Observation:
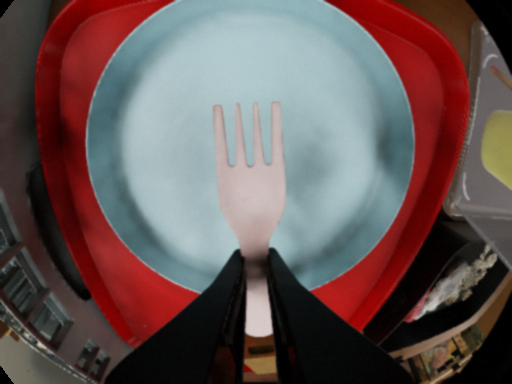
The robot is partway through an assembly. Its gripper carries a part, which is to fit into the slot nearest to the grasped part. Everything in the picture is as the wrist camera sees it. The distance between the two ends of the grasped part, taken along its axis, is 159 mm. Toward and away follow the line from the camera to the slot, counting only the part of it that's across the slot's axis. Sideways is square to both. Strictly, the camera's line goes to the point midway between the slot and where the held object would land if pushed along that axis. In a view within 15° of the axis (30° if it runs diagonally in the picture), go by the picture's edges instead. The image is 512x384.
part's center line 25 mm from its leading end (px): (259, 322)
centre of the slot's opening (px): (261, 349)
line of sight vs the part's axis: 22°
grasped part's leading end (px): (260, 335)
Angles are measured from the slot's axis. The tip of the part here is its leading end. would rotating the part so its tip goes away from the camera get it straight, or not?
no
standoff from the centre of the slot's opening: 23.1 mm
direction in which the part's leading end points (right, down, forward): [0.04, 0.87, 0.49]
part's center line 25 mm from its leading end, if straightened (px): (250, 320)
